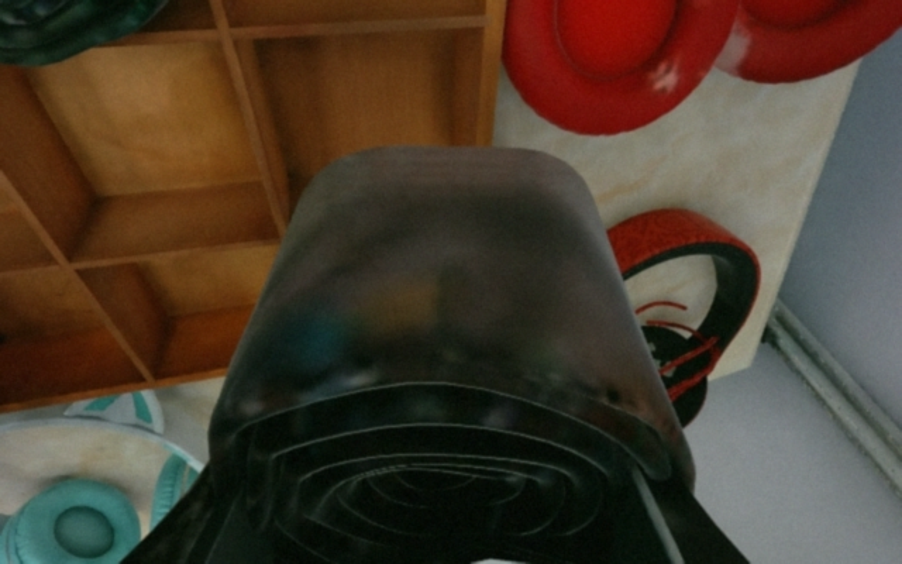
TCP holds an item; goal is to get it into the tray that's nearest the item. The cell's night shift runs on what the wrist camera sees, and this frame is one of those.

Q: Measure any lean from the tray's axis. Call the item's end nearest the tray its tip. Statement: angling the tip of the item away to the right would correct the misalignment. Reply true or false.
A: false
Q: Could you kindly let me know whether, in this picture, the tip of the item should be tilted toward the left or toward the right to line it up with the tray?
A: The tip should be tilted toward the left.
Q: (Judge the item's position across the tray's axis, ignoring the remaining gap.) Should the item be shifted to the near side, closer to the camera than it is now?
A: Yes
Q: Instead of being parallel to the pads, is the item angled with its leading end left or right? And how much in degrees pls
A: 0°
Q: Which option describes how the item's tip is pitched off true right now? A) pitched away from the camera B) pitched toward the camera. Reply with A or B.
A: A
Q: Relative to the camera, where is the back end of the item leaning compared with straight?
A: Toward the camera
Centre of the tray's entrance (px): [374, 143]
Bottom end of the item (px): [445, 274]
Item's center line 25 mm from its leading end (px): [444, 342]
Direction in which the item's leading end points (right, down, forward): [0.00, -0.69, 0.72]
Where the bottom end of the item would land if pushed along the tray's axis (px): [402, 140]
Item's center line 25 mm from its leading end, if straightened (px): [467, 343]
